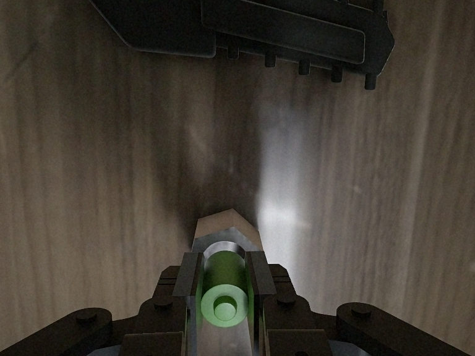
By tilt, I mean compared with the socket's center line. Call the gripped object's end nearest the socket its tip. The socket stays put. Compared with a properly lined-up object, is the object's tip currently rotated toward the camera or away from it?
The tip is rotated 5° toward the camera.
